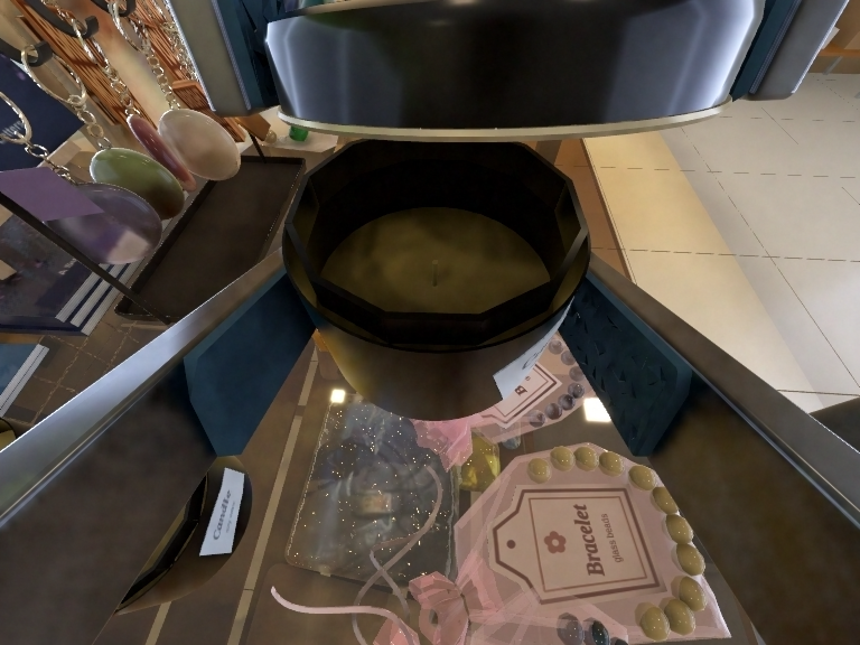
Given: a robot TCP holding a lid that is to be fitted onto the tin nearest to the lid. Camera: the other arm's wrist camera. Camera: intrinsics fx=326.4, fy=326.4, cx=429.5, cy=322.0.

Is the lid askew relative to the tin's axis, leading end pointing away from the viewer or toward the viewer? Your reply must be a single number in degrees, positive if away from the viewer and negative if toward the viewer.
-17

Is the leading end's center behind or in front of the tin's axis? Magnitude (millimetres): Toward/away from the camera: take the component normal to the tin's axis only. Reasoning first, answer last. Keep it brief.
Leading end at (485, 99), tin at (435, 200)
Gap along the axis ≈ 15.6 mm
Pushed straight on, it lands at (474, 181)
Its miss has a component of 21.0 px away from the viewer
Scale that way ≈ 3.01 px/mm
Offset = 21.0 / 3.01 = 7.0 mm
Answer: 7.0 mm behind

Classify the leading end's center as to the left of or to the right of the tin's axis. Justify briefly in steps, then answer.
Leading end at (485, 99), tin at (435, 200)
Gap along the axis ≈ 15.6 mm
Pushed straight on, it lands at (474, 181)
Its miss has a component of 37.5 px to the right
Scale that way ≈ 4.87 px/mm
Offset = 37.5 / 4.87 = 7.7 mm
Answer: right

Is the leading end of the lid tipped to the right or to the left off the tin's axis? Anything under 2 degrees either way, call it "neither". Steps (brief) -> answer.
Leading end at (485, 99)
10 mm back along its center line: (490, 19)
If it were straight, that would be at (495, 22)
The difference has a component of 4.4 px to the left
At about 6.79 px/mm, that's 4.4 / 6.79 = 0.6 mm
Its top leans asin(0.6 / 10) = 3° that way, so its leading end points to the right
Answer: right
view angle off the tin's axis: 53 degrees
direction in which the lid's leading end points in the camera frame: [0.03, 0.77, 0.64]
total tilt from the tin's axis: 17 degrees
